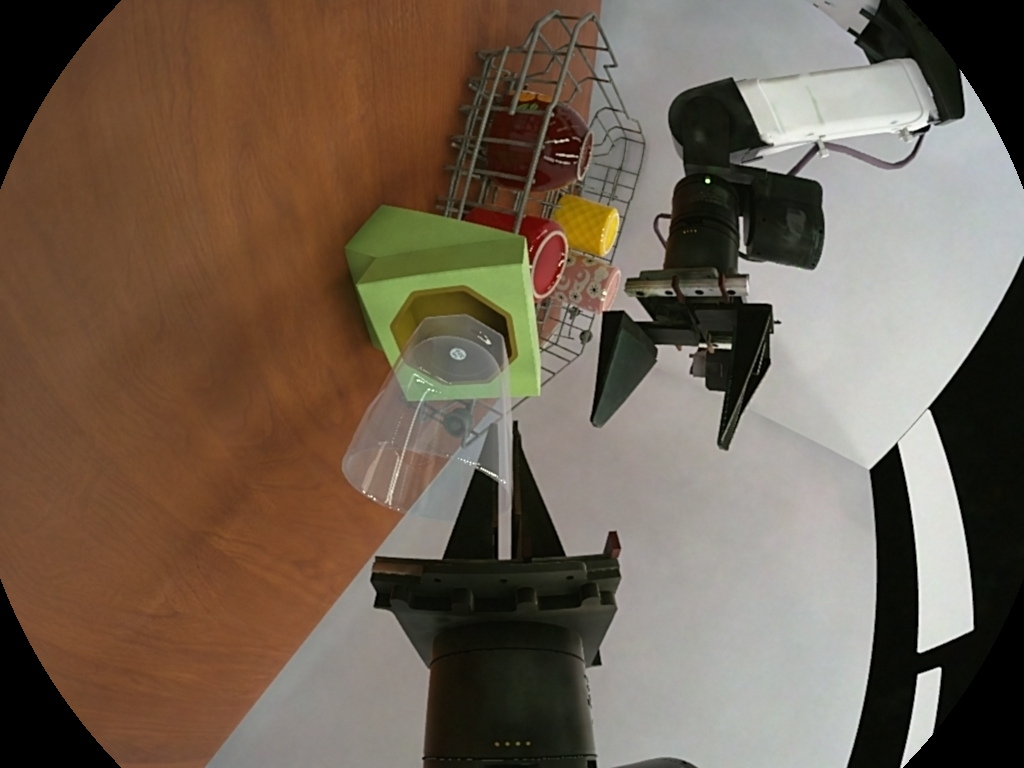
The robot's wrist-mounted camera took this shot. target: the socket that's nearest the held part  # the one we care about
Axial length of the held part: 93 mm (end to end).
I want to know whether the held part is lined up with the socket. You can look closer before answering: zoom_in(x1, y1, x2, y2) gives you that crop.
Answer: zoom_in(300, 210, 600, 510)
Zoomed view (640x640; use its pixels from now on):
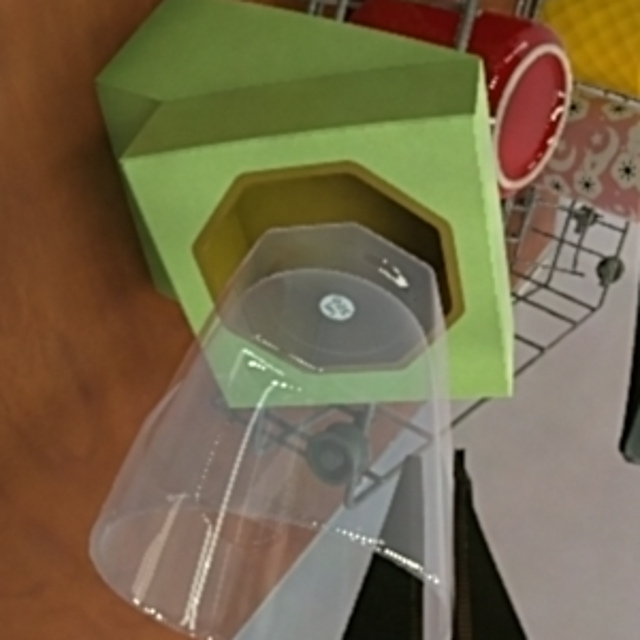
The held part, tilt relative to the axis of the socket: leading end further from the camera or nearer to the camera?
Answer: Nearer
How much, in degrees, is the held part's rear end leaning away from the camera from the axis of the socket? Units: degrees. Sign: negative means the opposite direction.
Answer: 4.3
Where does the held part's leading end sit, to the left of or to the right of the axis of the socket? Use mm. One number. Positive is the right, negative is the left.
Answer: 5
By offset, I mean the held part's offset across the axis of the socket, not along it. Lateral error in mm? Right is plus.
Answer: 5 mm
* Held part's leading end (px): (338, 302)
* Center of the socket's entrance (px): (327, 279)
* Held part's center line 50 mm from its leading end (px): (304, 444)
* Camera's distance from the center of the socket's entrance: 24.1 cm
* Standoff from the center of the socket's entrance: 9 mm
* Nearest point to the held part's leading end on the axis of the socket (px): (321, 299)
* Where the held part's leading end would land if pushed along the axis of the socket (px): (343, 282)
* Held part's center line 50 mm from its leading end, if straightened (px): (304, 435)
